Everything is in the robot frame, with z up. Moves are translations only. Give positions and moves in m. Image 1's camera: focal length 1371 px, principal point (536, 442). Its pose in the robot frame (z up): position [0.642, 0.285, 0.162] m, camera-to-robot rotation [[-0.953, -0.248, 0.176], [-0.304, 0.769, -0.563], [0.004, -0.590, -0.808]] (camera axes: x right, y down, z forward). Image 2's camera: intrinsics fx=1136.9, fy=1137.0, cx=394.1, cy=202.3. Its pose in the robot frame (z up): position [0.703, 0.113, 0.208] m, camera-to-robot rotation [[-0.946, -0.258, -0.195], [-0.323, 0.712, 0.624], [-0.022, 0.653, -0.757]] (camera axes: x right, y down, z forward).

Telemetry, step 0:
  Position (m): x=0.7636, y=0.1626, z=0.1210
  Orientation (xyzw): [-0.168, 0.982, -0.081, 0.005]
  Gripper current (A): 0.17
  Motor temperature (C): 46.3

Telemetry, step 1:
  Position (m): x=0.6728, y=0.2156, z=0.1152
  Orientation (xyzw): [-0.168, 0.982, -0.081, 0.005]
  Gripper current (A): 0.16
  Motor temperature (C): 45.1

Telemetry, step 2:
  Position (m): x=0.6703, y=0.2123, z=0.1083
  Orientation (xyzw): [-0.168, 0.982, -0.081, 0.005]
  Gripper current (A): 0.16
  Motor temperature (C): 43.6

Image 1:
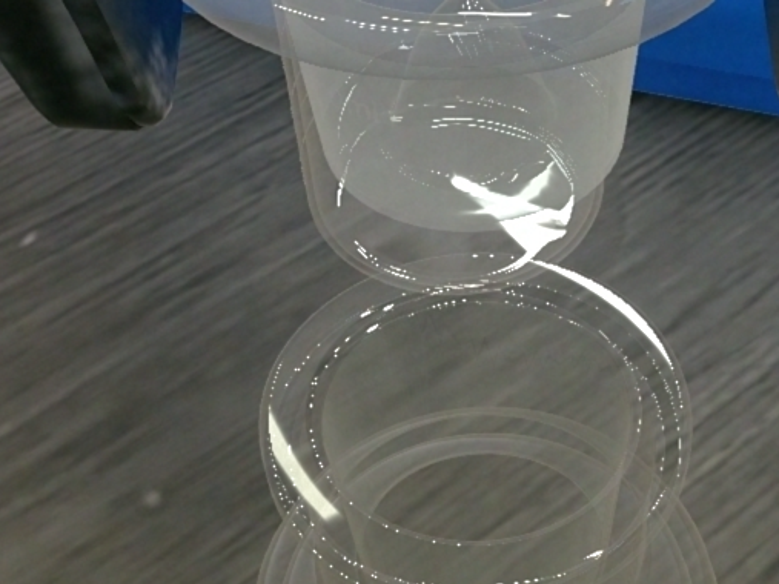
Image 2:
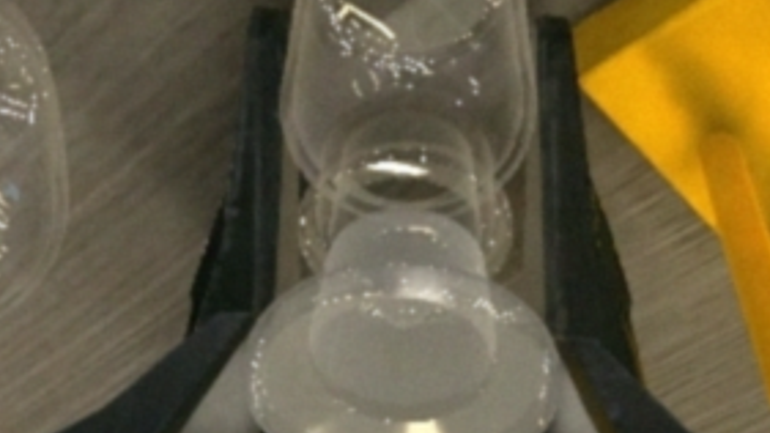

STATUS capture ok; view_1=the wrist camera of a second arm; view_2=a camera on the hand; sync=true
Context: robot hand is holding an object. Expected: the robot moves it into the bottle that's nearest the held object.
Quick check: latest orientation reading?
[-0.168, 0.982, -0.081, 0.005]
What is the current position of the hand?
x=0.6703, y=0.2123, z=0.1083
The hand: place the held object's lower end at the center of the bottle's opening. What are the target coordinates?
x=0.6670, y=0.2231, z=0.0906
